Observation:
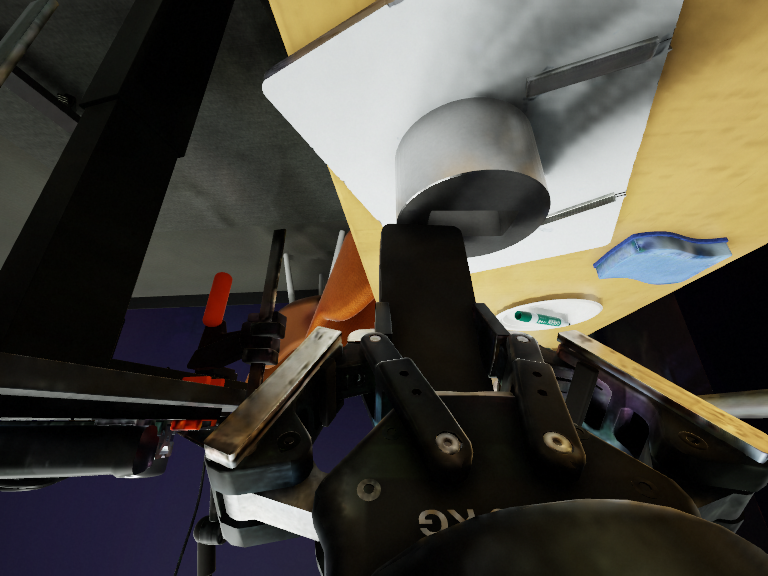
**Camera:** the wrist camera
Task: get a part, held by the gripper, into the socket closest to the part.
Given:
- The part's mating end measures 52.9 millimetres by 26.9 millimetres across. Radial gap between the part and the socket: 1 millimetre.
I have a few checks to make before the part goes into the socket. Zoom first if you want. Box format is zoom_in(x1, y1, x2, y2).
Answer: zoom_in(300, 100, 600, 400)
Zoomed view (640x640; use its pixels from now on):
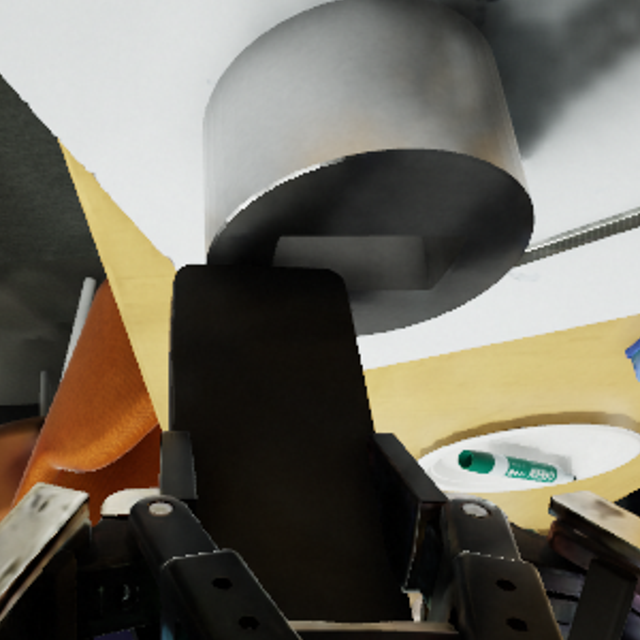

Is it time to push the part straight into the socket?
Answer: Not yet. Tilt the part's back end 3 degrees left and 11 degrees farther from the camera, pivoting on its leading end. Twist it 3 degrees counterclockwise, as seen from its back end. Move the part 33.9 mm right and 3.4 mm closer to the camera. Then guide it straight in.

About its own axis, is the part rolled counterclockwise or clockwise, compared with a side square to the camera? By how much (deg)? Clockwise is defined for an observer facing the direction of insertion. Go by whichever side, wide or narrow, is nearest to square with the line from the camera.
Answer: Clockwise, 12 degrees

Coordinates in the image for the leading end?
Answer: (252, 293)

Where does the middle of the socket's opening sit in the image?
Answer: (361, 265)

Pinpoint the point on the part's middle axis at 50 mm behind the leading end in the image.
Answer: (265, 427)

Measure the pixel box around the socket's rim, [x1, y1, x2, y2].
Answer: [266, 235, 470, 291]

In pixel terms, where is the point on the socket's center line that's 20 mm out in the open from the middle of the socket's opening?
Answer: (369, 322)

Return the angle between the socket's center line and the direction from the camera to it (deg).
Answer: 57 degrees

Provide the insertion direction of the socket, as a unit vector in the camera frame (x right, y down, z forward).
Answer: [0.00, -0.92, 0.39]

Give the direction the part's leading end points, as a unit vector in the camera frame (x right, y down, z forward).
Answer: [-0.01, -0.83, 0.56]

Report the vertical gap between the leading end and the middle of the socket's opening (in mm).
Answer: 3.3 mm

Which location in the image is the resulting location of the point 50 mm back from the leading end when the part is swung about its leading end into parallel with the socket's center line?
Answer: (260, 442)
